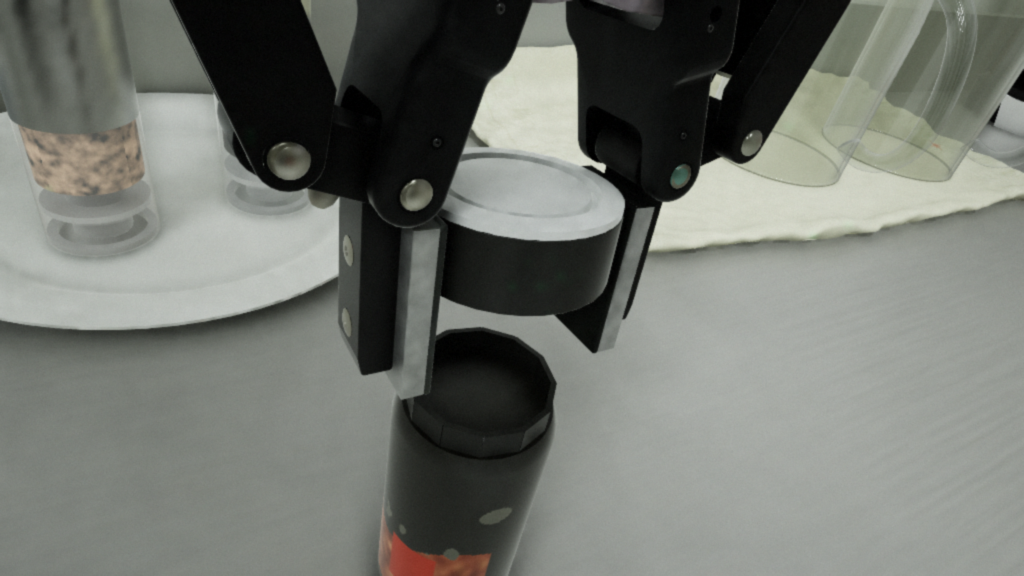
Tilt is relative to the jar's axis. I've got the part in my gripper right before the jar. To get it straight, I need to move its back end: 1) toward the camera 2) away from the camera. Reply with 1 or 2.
1

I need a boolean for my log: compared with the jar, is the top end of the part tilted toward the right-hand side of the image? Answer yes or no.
no

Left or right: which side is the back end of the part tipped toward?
Left
